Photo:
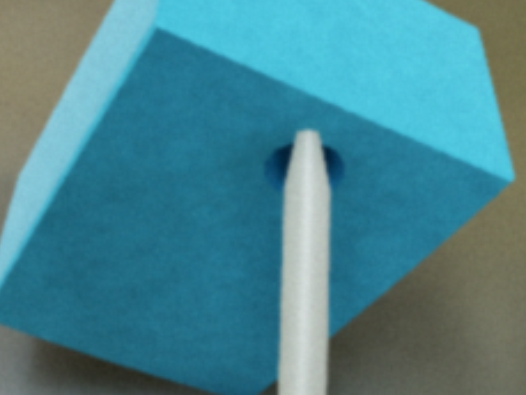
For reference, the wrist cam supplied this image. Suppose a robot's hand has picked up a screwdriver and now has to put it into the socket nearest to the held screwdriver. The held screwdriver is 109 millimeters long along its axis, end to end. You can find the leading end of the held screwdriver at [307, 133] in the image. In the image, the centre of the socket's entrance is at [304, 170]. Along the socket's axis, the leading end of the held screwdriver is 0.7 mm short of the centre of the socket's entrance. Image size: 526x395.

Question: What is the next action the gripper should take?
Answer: Swing the screwdriver's rear end 26° nearer to the camera, pivoting on its leading end. Move the screwdriver 6.6 mm further from the camera. Then guide it straight in.
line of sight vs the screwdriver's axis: 71°
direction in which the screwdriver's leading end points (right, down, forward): [0.04, -0.91, 0.41]
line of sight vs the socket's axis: 48°
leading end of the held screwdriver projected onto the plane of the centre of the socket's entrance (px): [307, 128]
